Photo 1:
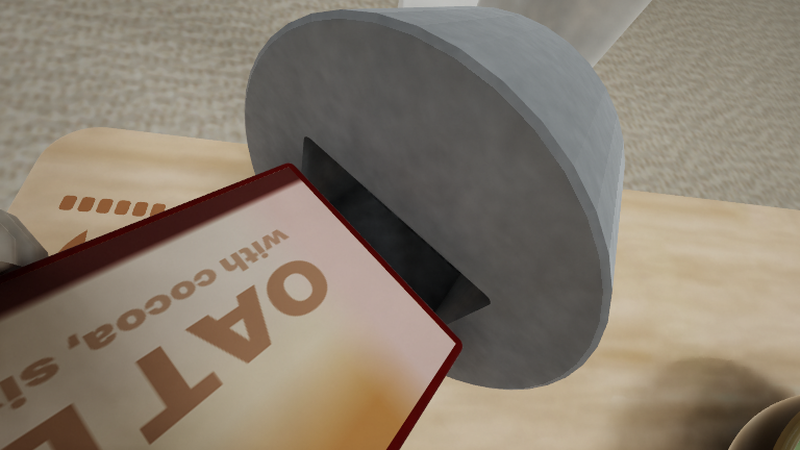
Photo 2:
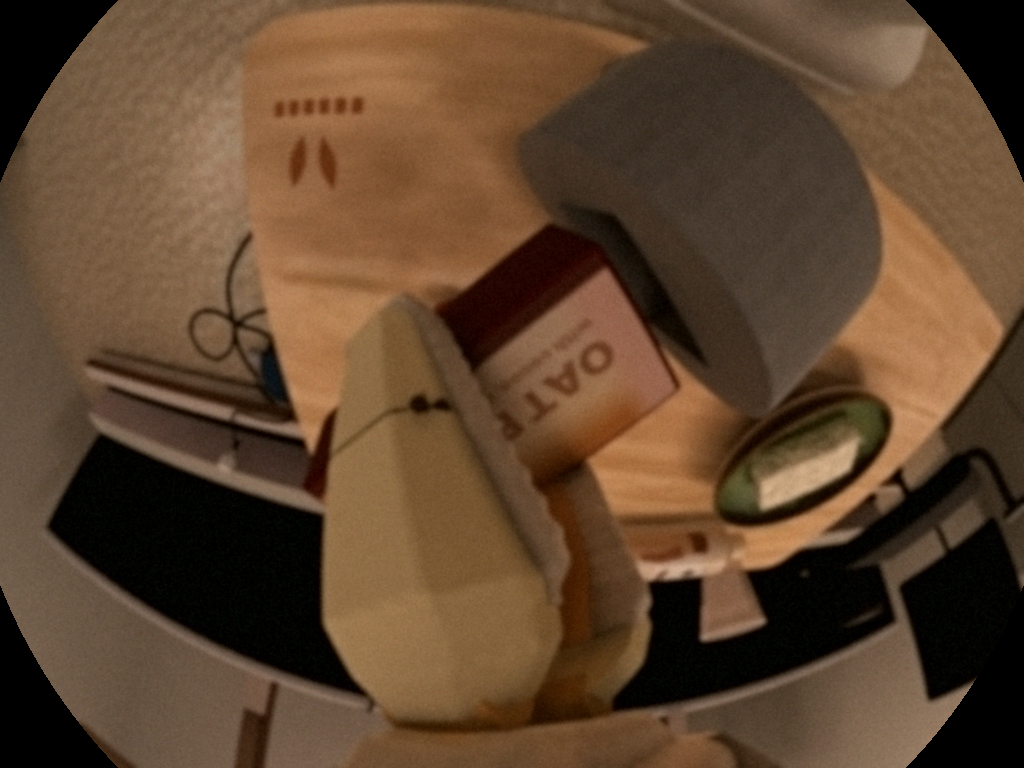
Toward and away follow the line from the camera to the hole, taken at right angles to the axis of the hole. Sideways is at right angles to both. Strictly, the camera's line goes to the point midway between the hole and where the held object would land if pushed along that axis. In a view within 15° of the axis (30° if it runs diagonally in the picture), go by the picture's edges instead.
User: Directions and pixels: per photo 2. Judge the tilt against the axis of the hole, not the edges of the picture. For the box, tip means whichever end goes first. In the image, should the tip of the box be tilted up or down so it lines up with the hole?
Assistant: up
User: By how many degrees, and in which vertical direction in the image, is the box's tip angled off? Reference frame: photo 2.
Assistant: 4° down
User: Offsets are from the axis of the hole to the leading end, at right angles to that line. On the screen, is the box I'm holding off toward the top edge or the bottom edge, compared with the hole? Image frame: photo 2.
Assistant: bottom
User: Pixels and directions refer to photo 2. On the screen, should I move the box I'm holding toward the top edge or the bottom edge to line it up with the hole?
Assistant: top
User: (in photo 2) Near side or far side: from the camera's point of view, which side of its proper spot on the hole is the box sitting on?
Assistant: Far side
